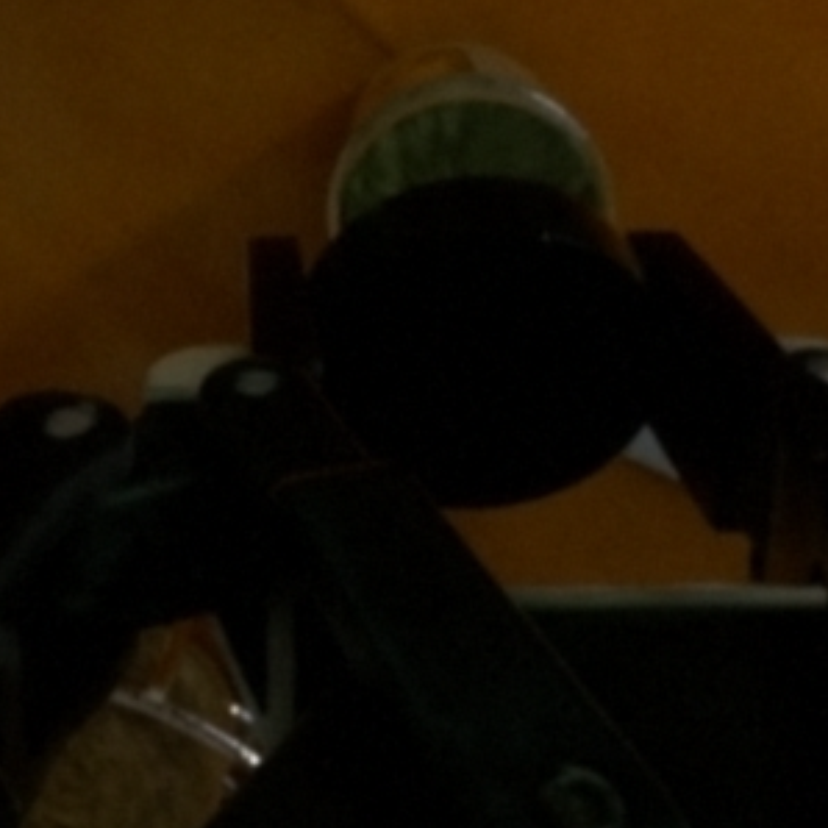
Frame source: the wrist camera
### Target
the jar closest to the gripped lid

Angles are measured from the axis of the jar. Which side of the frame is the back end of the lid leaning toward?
Right

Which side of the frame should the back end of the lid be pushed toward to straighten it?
Left

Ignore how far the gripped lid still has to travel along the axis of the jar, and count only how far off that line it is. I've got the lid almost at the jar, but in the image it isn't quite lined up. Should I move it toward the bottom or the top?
top

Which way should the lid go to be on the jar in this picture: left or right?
right

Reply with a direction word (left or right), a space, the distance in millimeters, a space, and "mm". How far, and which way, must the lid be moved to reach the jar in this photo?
right 1.2 mm

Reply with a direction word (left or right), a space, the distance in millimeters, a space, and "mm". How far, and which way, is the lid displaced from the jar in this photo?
left 1.2 mm

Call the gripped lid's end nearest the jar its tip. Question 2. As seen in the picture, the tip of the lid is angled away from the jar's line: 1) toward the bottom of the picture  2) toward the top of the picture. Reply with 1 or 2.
2

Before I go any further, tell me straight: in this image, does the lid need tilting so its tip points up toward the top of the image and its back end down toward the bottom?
No
